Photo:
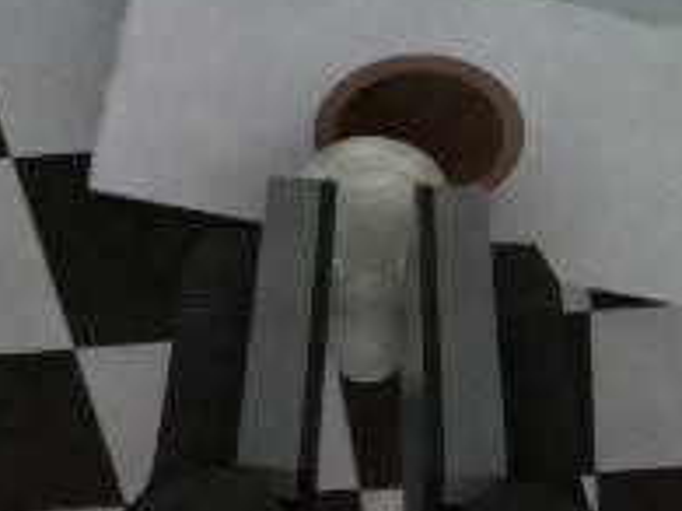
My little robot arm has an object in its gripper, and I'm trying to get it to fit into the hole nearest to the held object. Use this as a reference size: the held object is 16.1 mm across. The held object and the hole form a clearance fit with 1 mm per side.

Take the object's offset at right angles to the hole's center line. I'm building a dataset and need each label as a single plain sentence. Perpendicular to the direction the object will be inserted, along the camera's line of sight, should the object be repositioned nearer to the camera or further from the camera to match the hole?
It should be repositioned nearer to the camera.

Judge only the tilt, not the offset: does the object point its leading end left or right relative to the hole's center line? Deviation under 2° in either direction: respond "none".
none

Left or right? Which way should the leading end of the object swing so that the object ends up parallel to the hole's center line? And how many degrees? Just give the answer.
Left, 1°

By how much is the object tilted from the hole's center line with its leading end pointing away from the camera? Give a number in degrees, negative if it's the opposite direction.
1
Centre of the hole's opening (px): (418, 137)
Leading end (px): (372, 190)
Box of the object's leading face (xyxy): [296, 132, 447, 244]
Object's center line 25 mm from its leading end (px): (365, 365)
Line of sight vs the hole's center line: 41°
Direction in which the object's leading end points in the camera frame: [0.01, -0.67, 0.75]
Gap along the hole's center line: 2.5 mm
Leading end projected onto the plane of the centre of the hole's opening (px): (372, 174)
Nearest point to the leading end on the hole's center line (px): (419, 152)
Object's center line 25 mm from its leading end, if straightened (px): (371, 366)
